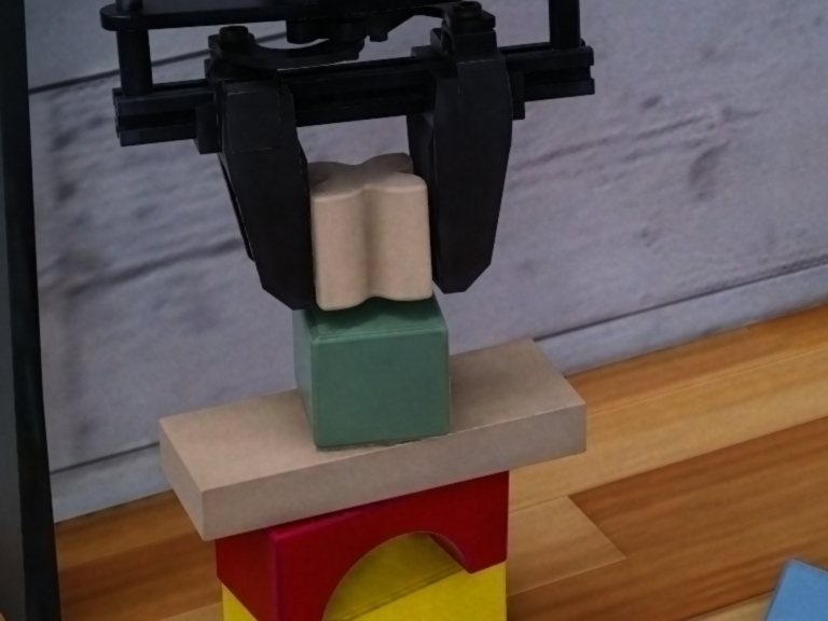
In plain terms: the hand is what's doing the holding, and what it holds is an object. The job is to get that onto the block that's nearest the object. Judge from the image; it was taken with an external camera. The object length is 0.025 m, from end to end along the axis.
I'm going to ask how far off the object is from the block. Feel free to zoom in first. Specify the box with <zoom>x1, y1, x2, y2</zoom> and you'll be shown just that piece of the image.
<zoom>260, 110, 540, 390</zoom>
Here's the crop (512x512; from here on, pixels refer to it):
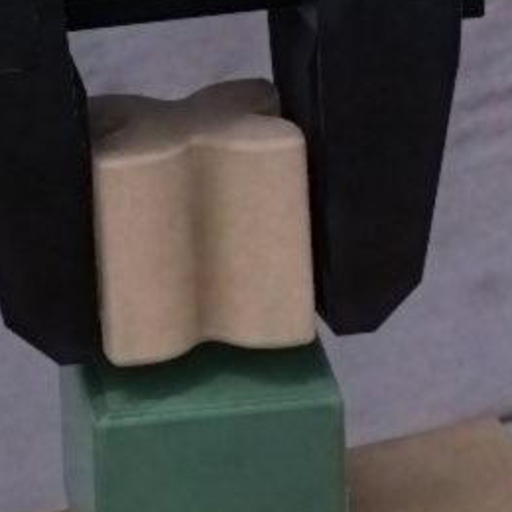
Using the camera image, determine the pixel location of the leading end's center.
(198, 322)
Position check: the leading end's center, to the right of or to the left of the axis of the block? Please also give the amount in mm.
0 mm
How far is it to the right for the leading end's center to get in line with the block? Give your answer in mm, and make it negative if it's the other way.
0
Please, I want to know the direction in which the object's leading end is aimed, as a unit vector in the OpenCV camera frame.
[0.05, 0.93, 0.36]
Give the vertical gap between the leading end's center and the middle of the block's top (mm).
2 mm
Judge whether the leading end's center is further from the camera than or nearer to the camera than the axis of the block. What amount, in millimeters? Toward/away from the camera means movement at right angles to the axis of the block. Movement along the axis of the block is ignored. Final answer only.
0 mm
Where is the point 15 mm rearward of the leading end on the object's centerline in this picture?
(190, 200)
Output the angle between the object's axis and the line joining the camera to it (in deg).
69°
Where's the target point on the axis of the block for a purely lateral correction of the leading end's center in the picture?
(196, 322)
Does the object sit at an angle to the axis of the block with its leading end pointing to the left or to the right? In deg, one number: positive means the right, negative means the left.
2
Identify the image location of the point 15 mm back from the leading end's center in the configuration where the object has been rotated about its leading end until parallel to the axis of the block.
(195, 209)
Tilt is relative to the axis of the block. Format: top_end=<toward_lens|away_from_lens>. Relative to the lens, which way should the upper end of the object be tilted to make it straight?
top_end=toward_lens
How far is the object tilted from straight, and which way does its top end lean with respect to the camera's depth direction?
10 degrees, top end away from the camera
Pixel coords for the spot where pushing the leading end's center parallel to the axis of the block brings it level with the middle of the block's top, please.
(198, 340)
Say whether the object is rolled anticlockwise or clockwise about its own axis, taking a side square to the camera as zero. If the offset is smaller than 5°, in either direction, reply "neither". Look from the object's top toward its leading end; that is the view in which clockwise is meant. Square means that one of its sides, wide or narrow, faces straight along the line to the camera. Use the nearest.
Anticlockwise
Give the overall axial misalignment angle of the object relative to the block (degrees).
10°
